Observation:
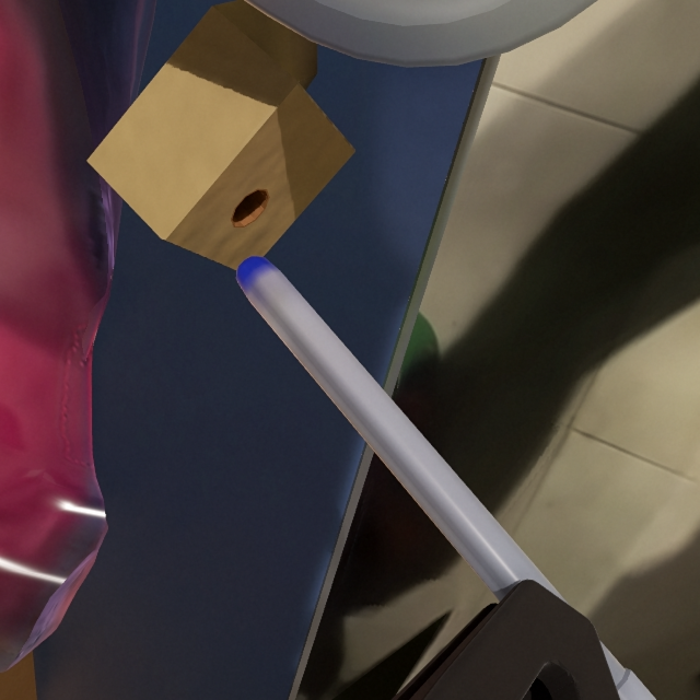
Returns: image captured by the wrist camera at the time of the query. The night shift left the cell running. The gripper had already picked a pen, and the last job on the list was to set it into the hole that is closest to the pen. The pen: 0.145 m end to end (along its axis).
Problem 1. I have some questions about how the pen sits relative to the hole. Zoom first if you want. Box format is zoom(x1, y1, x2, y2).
zoom(140, 150, 370, 380)
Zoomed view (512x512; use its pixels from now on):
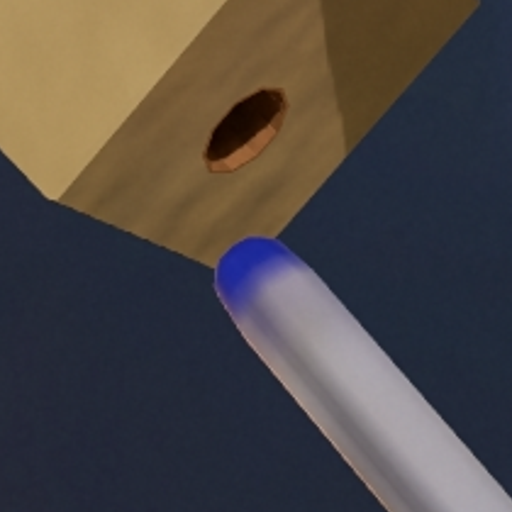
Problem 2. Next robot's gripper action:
Tilt the pen's back end 4° up in the image, pivoting on its leading end. Shift the pen 8.9 mm up in the image and 0.5 mm away from the camera. Then push it straight in.
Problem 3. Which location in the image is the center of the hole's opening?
(246, 130)
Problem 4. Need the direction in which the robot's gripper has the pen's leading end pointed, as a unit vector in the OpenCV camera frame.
[-0.63, -0.73, 0.27]
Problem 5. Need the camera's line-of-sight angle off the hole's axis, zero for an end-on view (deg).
61°
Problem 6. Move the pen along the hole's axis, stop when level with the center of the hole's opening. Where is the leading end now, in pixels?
(178, 196)
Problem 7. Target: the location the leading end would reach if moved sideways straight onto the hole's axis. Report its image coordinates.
(308, 191)
